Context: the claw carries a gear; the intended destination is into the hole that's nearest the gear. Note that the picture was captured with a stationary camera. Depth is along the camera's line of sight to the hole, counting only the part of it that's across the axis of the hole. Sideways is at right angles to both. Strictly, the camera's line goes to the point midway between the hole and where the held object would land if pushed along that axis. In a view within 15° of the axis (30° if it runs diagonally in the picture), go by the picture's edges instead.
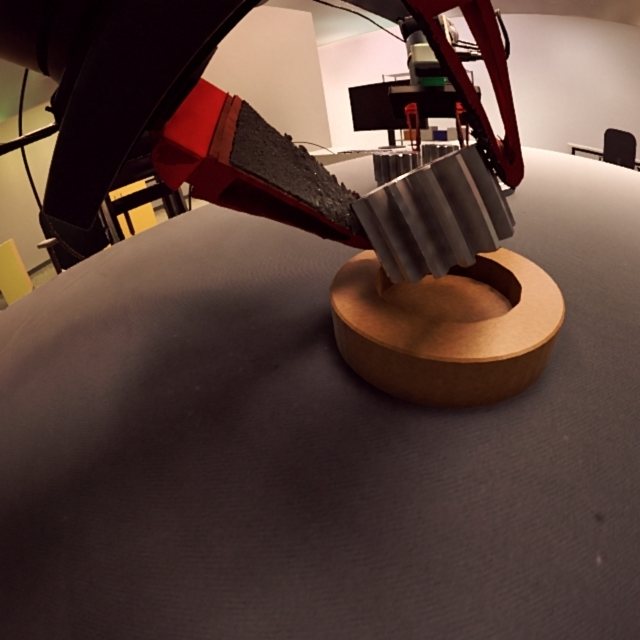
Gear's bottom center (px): [450, 248]
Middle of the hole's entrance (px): [448, 278]
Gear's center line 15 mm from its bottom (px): [429, 203]
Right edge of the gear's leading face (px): [515, 223]
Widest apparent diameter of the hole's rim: 148 px
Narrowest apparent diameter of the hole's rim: 72 px
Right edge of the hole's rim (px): [521, 286]
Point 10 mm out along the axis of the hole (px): [450, 249]
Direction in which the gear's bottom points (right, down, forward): [0.50, 0.82, 0.28]
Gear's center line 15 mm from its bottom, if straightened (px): [451, 199]
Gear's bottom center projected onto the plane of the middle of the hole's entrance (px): [449, 280]
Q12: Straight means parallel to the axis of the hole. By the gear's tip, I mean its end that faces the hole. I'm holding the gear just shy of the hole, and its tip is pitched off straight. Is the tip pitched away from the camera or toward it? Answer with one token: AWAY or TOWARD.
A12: TOWARD
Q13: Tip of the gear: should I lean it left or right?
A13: Left.
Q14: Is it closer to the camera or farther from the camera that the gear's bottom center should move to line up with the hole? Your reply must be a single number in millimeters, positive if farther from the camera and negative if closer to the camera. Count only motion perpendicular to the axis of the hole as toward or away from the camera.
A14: 0.8
